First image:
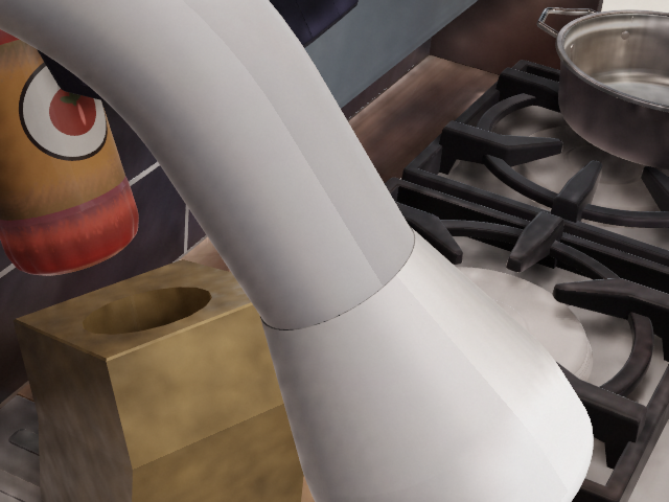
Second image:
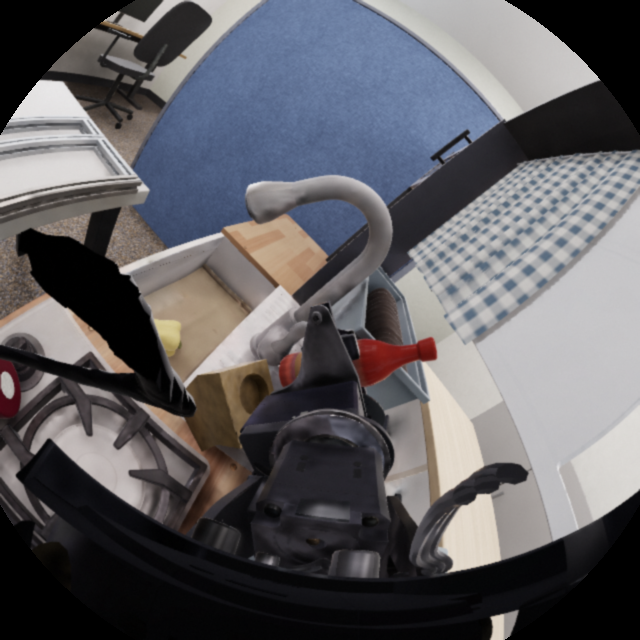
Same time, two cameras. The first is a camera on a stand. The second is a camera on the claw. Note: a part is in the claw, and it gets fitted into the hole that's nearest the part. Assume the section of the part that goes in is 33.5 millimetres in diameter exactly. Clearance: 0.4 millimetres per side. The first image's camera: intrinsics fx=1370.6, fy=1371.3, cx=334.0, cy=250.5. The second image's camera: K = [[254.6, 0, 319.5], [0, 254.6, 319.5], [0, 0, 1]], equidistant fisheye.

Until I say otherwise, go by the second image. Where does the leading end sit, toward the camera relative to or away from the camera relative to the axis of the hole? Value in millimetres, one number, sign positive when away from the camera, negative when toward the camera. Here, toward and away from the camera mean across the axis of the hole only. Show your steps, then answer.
The second image: leading end at (287, 375), hole at (255, 394)
The first image: leading end at (80, 255), hole at (147, 309)
Let g be the gap along the axis, d the offset away from the second image's camera, and s the offset downward in the second image
s ≈ -13.1 mm
In the second image it looks 26.5 mm out along the axis: 0.73 g + 0.69 d + 0.03 s = 26.5
In the first image it looks -12.9 mm across the axis (right is positive): -0.98 d - 0.2 s = -12.9
Solving: g = 21.9 mm, d = 15.8 mm
So: 15.8
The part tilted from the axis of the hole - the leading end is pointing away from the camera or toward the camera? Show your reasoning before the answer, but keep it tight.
If it were straight, the part would be seen about 54° from end-on
It's seen about 59° from end-on
Its rear end leans 59 - 54 = 5° away from the camera, so its leading end points toward the camera
So: Toward
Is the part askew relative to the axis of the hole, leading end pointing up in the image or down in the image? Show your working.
Leading end at (287, 375)
50 mm back along its center line: (346, 366)
If it were straight, that would be at (344, 368)
The difference has a component of 2.1 px up in the image
At about 1.39 px/mm, that's 2.1 / 1.39 = 1.5 mm
Its rear end leans asin(1.5 / 50) = 2° that way, so its leading end points down in the image
So: Down
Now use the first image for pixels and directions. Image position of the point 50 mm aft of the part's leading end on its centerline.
(15, 61)
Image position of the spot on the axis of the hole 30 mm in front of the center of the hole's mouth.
(121, 200)
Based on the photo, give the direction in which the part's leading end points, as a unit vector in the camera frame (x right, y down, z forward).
[0.24, 0.91, 0.32]
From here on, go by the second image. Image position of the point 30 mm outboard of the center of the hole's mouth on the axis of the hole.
(285, 392)
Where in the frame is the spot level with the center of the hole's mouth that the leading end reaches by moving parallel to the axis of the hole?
(266, 377)
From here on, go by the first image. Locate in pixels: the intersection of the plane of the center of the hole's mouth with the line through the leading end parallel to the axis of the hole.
(100, 339)
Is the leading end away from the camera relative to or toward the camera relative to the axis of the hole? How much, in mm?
Toward, 15.7 mm
